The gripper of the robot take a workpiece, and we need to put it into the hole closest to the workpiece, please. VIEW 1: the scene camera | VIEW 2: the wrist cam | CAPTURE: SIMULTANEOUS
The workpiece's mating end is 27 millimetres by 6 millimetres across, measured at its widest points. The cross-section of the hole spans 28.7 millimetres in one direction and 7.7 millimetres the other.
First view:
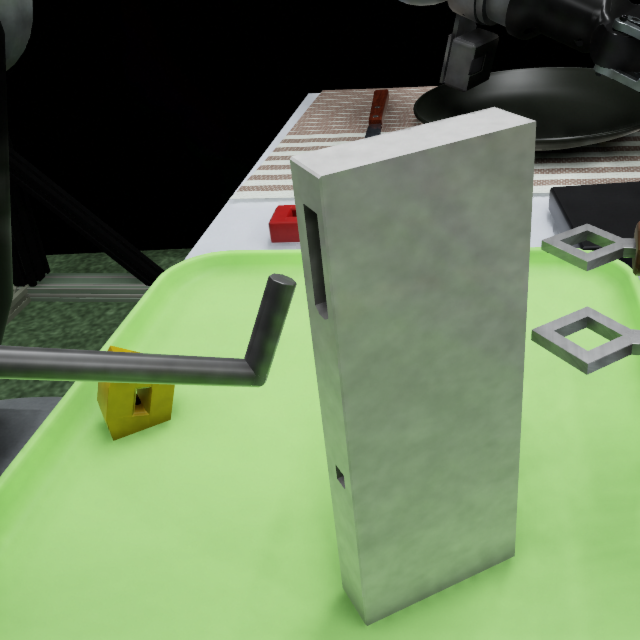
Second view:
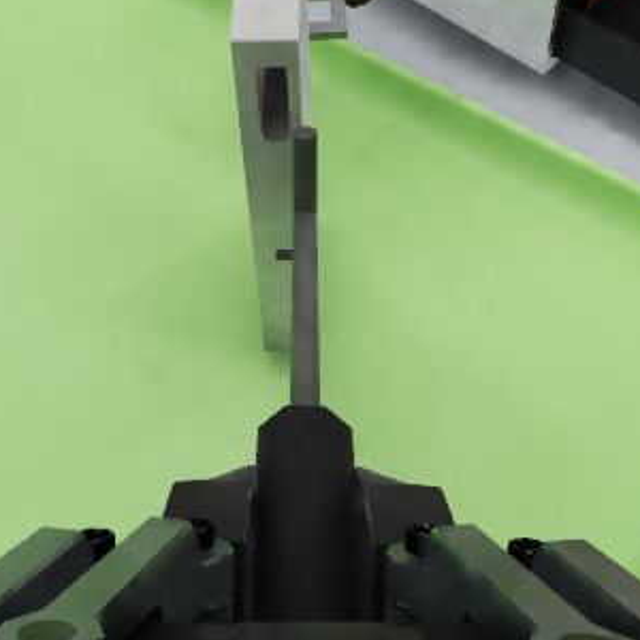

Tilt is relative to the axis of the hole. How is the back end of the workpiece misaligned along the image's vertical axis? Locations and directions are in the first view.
Tilted up

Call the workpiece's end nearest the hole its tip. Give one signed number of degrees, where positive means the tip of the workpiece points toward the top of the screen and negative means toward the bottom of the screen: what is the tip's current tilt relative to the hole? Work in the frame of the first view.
-20

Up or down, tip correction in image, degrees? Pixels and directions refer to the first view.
Up 20°

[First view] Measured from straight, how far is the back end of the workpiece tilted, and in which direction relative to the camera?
15°, toward the camera

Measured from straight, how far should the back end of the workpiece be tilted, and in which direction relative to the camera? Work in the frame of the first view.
15°, away from the camera

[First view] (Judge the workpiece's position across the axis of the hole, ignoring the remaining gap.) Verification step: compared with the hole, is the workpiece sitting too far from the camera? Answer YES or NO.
NO

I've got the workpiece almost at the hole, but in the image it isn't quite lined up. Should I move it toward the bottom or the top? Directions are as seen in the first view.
top

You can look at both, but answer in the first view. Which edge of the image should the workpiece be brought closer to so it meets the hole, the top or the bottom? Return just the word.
top

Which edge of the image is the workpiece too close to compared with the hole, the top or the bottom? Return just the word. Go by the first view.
bottom
